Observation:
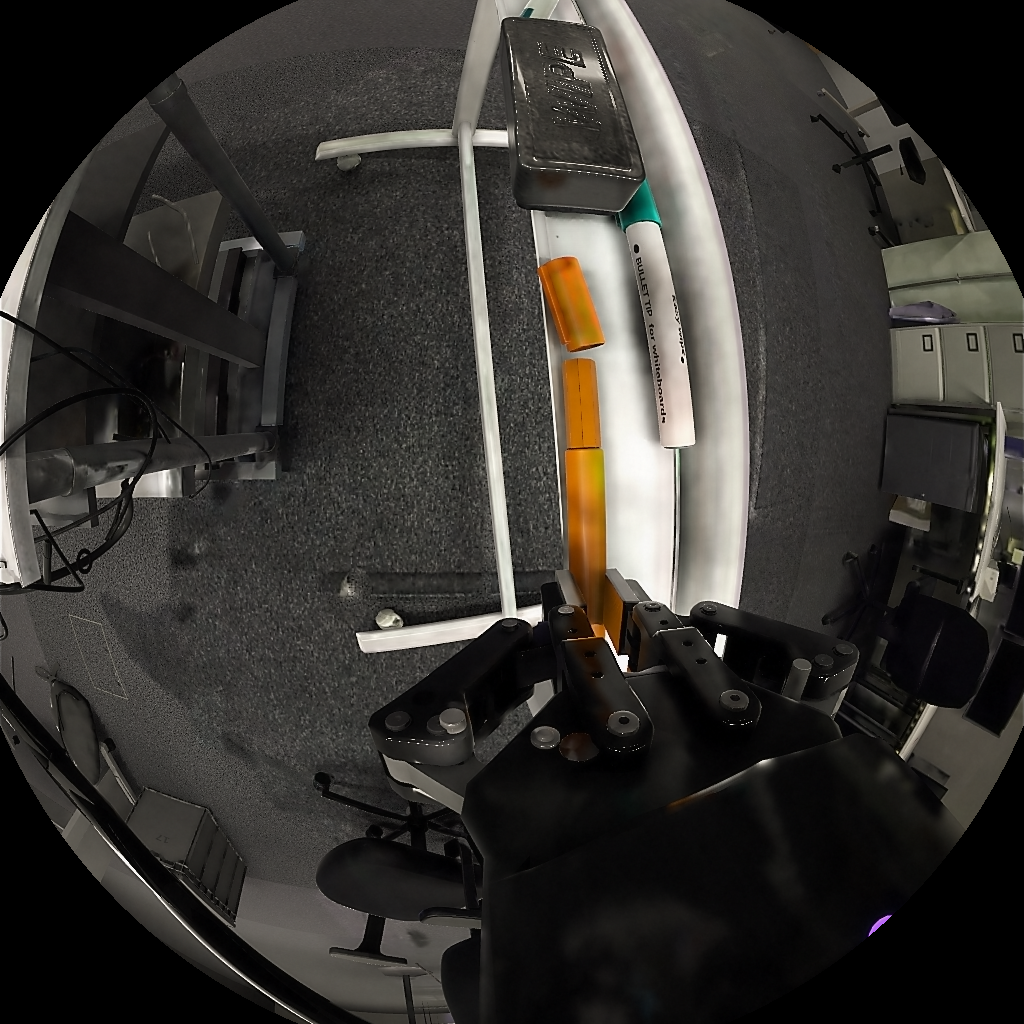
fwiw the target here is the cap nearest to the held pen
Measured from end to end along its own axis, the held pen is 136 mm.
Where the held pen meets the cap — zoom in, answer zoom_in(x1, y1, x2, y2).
zoom_in(500, 300, 660, 460)
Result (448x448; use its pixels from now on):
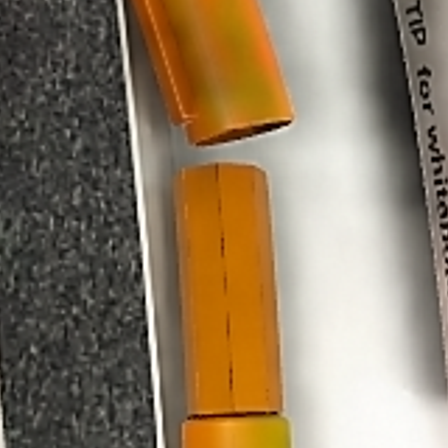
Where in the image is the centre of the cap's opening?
(242, 133)
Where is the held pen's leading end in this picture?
(219, 175)
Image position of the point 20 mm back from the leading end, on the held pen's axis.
(229, 308)
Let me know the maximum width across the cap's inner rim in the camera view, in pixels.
100
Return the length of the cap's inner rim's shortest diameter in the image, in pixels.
10
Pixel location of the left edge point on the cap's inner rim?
(193, 146)
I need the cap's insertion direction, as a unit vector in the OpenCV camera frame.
[-0.27, -0.93, -0.26]
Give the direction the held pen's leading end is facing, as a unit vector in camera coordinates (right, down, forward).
[-0.05, -0.99, -0.12]
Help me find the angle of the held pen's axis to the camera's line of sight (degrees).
75
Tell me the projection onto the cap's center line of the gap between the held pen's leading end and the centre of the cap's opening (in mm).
5.1
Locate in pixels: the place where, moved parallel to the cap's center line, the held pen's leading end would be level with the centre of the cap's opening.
(210, 142)
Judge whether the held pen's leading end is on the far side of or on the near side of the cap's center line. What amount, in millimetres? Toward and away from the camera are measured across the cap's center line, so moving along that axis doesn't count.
Can't tell exactly from this view: probably between 15.0 mm to the near side and 3.0 mm to the far side. A closer look or another angle would help.
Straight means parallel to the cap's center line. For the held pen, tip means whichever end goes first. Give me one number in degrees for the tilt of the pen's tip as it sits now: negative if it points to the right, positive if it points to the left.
-10°
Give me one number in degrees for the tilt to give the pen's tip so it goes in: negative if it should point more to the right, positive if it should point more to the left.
+10°
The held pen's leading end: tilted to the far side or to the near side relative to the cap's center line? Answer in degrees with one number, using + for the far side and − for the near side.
12
